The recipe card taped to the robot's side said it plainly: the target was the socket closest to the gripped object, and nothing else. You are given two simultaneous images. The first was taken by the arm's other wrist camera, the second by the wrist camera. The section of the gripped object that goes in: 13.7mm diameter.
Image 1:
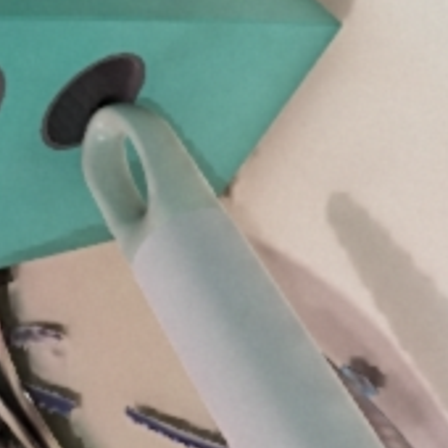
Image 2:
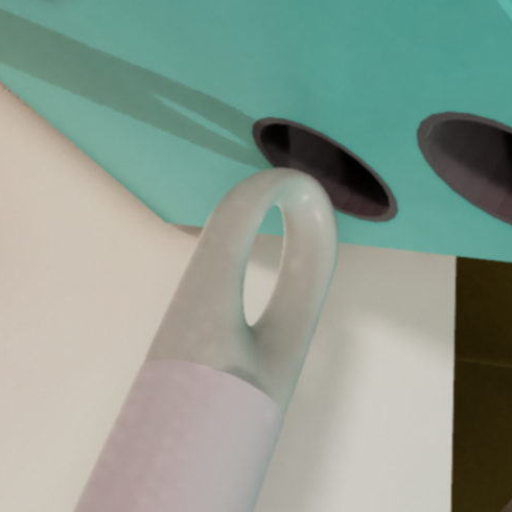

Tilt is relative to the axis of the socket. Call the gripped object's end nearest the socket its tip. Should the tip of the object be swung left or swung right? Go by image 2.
It should be swung right.

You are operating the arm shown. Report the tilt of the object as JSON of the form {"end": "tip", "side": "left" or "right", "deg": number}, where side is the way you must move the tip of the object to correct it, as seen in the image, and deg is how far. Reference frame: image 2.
{"end": "tip", "side": "right", "deg": 10}

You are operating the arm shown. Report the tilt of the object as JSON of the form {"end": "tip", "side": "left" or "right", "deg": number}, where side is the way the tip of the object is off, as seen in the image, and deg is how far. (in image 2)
{"end": "tip", "side": "left", "deg": 10}

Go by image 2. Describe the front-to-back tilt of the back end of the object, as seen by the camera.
Leaning toward the camera

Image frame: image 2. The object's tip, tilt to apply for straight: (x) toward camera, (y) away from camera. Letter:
x

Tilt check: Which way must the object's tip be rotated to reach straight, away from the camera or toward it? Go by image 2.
The tip must be rotated 14° toward the camera.

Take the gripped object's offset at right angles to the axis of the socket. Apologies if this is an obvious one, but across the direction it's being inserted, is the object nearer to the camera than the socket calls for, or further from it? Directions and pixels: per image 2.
further

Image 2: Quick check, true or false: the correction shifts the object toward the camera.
True

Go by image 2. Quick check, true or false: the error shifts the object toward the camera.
False

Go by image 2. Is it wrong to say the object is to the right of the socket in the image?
Yes

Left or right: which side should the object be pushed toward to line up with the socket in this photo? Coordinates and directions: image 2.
right

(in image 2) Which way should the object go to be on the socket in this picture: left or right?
right
